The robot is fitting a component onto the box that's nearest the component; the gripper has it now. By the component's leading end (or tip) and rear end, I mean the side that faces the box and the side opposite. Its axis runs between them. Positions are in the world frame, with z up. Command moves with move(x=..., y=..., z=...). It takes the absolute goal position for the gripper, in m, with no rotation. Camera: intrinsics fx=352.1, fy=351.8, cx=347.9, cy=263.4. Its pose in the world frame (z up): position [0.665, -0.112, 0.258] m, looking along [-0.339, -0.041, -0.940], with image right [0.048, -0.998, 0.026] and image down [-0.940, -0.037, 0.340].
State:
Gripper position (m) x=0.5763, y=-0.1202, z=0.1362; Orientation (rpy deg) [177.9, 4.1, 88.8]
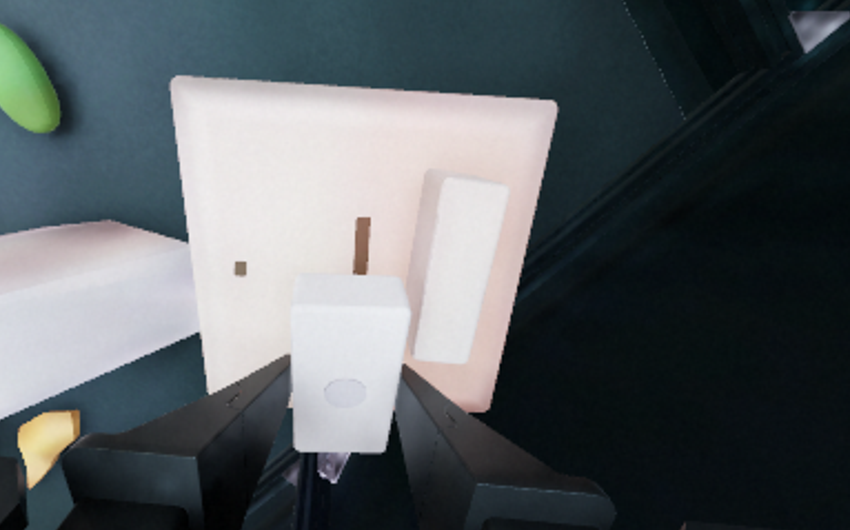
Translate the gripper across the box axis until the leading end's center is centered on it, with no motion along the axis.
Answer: move(x=0.6033, y=-0.1256, z=0.1362)
